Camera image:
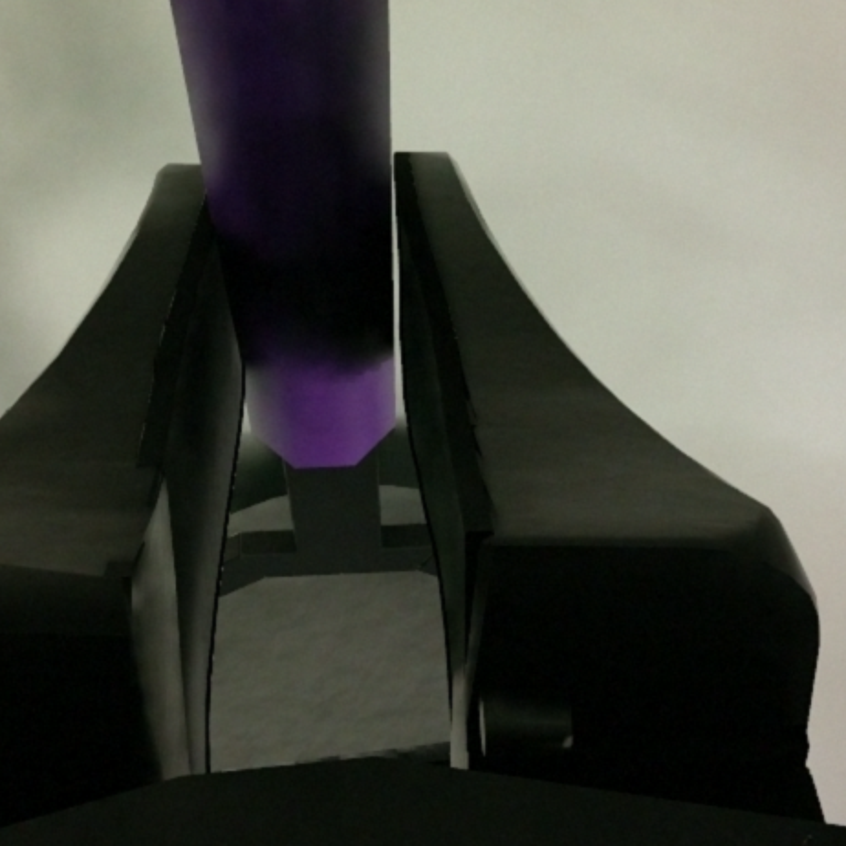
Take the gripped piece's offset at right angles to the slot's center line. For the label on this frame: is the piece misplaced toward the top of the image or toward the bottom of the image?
Top

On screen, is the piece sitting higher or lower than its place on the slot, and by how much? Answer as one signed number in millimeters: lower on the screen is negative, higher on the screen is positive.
+12.8 mm

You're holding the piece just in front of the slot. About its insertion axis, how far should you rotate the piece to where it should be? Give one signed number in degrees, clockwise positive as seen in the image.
-5°

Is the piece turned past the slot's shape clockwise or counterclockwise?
clockwise

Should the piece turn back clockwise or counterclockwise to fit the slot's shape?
counterclockwise

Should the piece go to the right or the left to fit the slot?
It should go to the right.

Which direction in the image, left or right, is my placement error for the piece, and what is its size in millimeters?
Left, 2.0 mm
